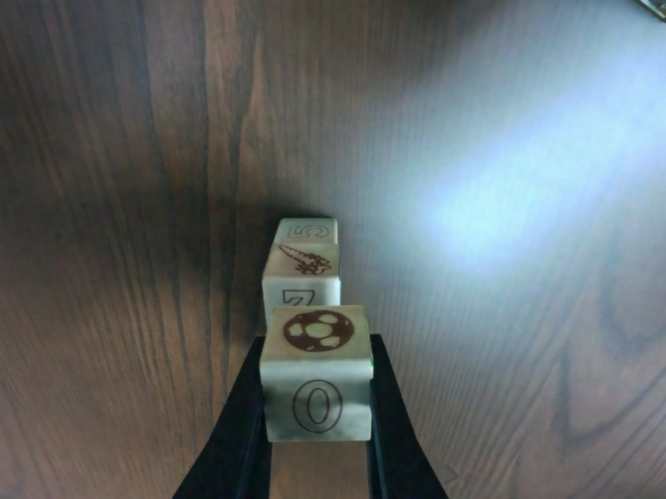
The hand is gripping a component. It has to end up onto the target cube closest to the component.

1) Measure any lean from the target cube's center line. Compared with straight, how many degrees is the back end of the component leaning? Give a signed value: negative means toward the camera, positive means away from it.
-5°
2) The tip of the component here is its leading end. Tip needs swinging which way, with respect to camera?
Toward the camera.
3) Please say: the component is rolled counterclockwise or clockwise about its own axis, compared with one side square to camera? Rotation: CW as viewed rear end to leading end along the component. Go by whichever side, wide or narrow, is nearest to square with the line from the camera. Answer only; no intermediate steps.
Counterclockwise
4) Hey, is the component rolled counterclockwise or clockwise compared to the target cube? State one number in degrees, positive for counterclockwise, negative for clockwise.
1
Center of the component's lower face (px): (320, 339)
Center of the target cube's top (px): (302, 309)
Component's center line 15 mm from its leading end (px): (319, 369)
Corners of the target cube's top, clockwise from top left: (260, 278), (341, 279), (339, 338), (266, 337)
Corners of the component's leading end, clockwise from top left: (273, 304), (364, 302), (362, 372), (280, 373)
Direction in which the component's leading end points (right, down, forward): [-0.01, -0.40, 0.92]
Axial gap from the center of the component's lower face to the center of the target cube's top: 17.1 mm
